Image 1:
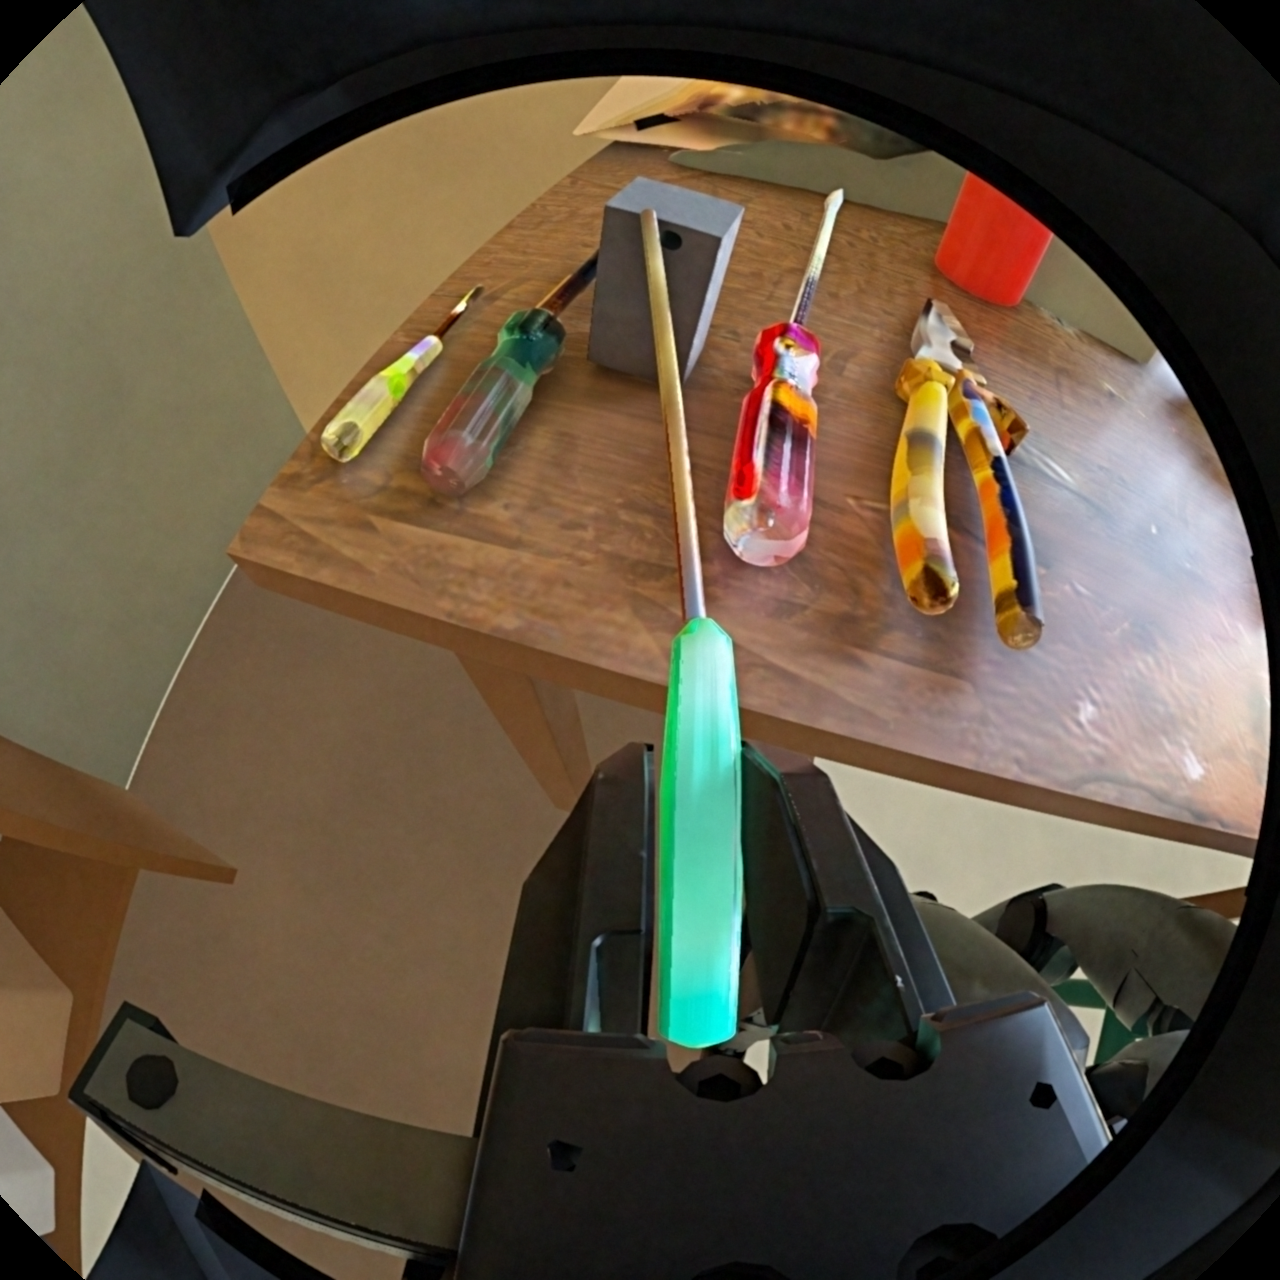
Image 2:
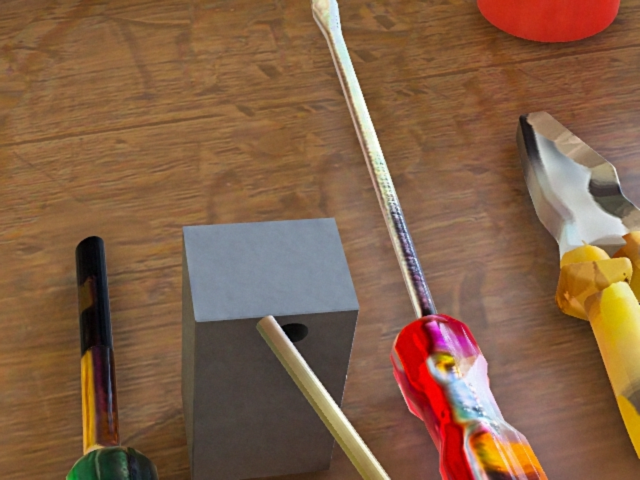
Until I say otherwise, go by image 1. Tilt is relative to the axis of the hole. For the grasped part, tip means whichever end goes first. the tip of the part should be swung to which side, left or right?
right

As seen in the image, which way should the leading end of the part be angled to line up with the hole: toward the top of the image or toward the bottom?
bottom

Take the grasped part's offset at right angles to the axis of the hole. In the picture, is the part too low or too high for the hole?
It's too high in the picture.

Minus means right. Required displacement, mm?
-6.3 mm
